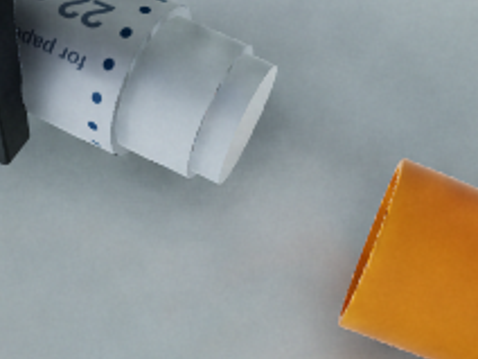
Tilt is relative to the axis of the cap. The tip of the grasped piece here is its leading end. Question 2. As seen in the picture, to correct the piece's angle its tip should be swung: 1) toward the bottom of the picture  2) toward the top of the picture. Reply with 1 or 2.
2
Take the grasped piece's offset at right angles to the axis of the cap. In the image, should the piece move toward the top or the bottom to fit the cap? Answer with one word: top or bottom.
bottom
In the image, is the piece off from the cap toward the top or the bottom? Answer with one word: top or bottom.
top
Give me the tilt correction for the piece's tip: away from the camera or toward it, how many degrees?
Toward the camera, 7°
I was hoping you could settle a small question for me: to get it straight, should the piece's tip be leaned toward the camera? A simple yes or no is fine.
Yes
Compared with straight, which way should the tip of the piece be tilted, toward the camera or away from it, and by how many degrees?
Toward the camera, 7°
